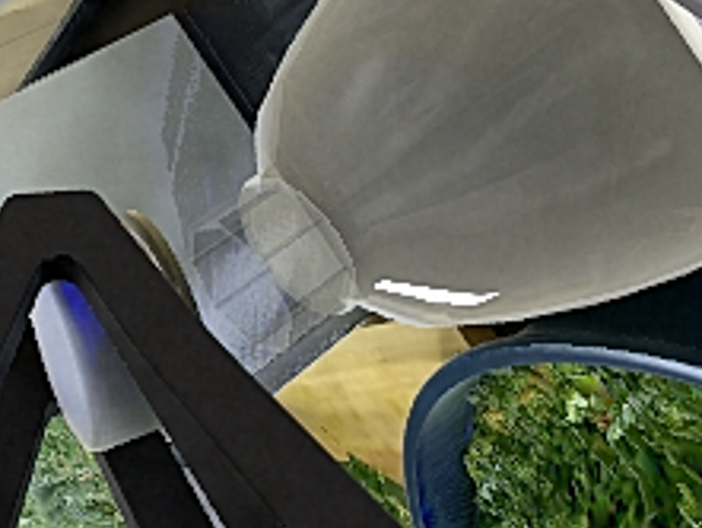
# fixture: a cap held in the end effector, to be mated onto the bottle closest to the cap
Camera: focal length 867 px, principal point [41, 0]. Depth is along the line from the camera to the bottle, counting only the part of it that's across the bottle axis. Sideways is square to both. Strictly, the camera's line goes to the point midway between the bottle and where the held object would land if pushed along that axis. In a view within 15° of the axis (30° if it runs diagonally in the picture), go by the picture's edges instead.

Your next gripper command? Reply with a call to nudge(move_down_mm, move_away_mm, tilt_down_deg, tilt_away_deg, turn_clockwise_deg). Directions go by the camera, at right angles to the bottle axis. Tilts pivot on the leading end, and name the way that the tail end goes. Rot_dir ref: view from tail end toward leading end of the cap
nudge(3.0, 6.7, 14, -5, 0)
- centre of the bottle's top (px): [236, 286]
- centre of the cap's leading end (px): [164, 313]
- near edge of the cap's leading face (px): [191, 289]
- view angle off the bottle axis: 62.5 degrees
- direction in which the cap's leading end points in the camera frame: [0.94, -0.22, 0.26]
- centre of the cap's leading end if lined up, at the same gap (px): [161, 339]
